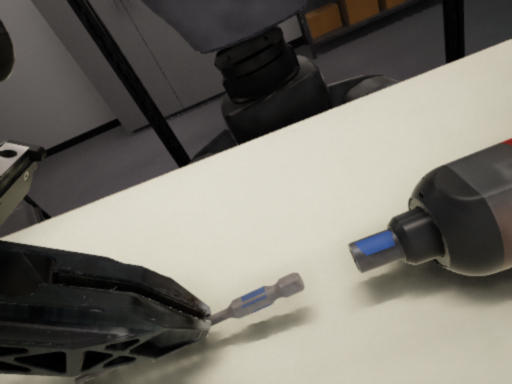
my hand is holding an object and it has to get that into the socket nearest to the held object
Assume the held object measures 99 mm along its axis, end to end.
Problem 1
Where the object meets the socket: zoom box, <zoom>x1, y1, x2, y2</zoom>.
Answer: <zoom>210, 190, 400, 380</zoom>
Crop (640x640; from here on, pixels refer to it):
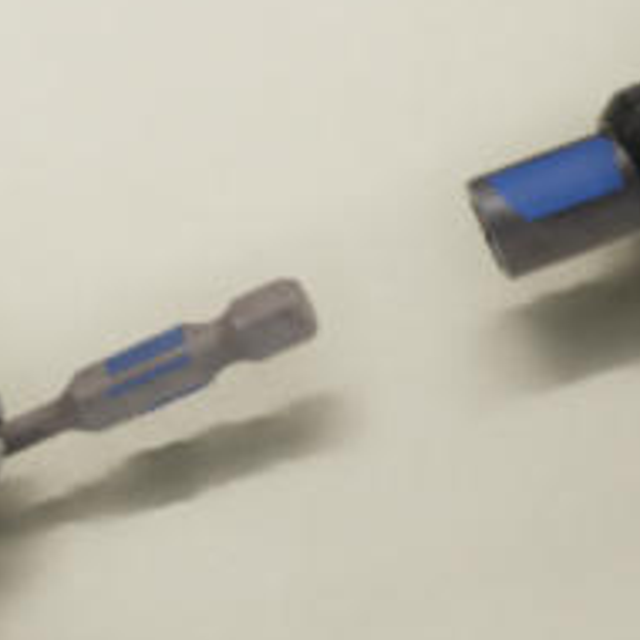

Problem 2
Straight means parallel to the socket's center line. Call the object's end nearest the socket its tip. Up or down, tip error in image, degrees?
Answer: Up 3.9°

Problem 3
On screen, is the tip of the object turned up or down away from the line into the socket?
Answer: up

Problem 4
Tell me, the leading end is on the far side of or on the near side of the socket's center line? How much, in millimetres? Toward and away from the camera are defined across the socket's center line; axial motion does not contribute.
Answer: Hard to tell from this view: probably between 9.0 mm to the near side and 13.0 mm to the far side. I'd look again from closer, or from another side.
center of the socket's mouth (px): [485, 231]
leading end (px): [306, 304]
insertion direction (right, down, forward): [0.92, -0.38, -0.13]
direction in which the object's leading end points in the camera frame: [0.87, -0.46, -0.19]
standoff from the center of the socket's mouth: 19.1 mm
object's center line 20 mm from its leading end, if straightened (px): [125, 370]
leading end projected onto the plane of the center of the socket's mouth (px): [488, 237]
